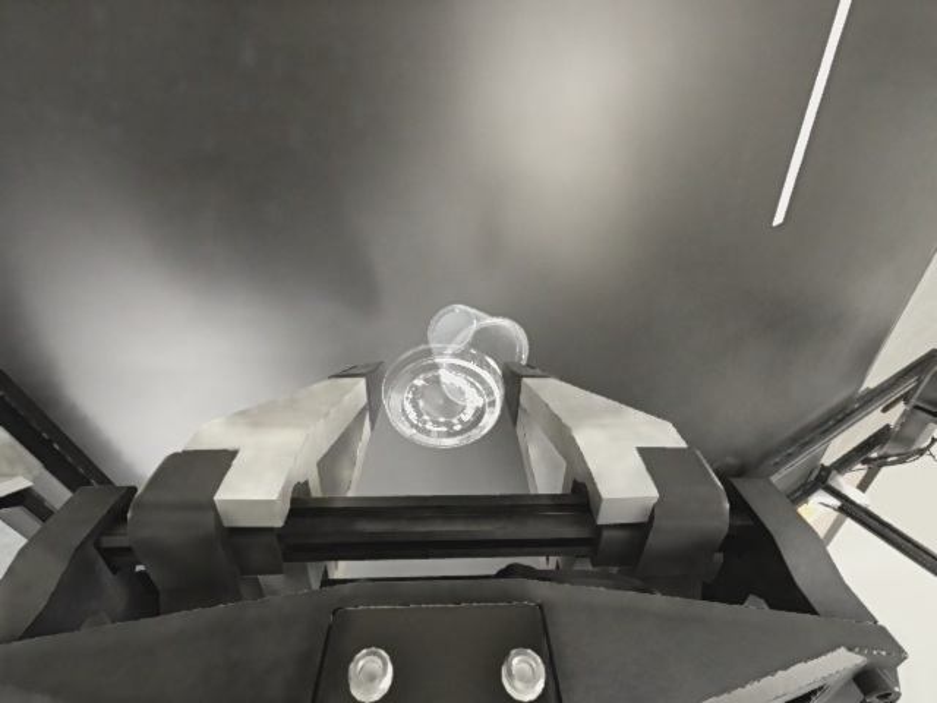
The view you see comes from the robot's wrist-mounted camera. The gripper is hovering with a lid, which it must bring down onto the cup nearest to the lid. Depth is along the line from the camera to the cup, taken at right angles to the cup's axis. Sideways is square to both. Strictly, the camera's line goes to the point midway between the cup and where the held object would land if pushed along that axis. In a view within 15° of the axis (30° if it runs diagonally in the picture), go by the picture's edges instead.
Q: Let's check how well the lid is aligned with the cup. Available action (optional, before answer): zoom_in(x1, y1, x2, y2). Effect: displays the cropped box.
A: zoom_in(240, 200, 580, 540)
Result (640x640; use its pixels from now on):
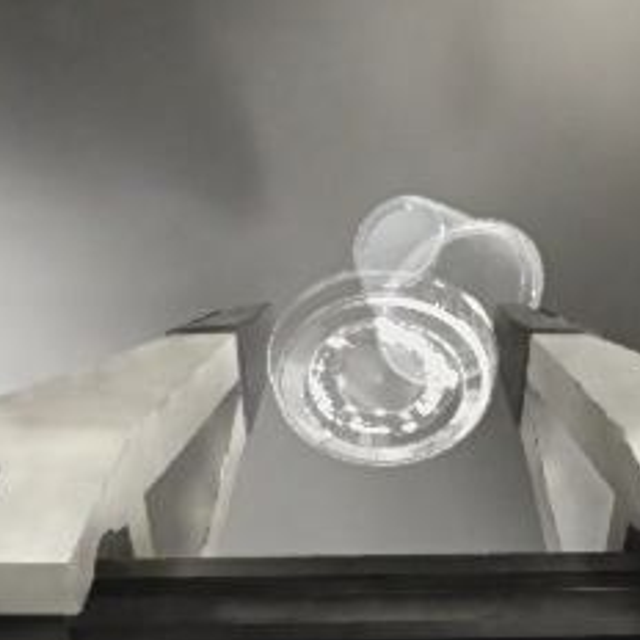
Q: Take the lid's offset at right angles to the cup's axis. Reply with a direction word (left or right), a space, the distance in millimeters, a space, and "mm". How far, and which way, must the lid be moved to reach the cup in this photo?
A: right 21 mm
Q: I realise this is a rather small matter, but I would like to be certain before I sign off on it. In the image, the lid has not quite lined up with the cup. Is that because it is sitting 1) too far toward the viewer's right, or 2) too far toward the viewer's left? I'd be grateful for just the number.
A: 2
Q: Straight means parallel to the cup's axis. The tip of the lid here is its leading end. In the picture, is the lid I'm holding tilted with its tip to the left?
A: No
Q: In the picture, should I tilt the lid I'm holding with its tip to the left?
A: Yes
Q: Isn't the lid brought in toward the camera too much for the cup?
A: Yes
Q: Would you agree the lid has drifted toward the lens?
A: Yes
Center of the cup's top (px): (465, 308)
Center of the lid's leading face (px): (384, 364)
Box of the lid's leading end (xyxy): [269, 265, 498, 449]
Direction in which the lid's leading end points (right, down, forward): [-0.05, -0.53, 0.85]
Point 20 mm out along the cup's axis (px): (511, 355)
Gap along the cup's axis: 12 mm
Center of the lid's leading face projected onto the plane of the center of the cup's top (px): (361, 334)
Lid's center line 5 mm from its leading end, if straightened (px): (394, 378)
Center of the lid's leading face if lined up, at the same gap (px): (491, 335)
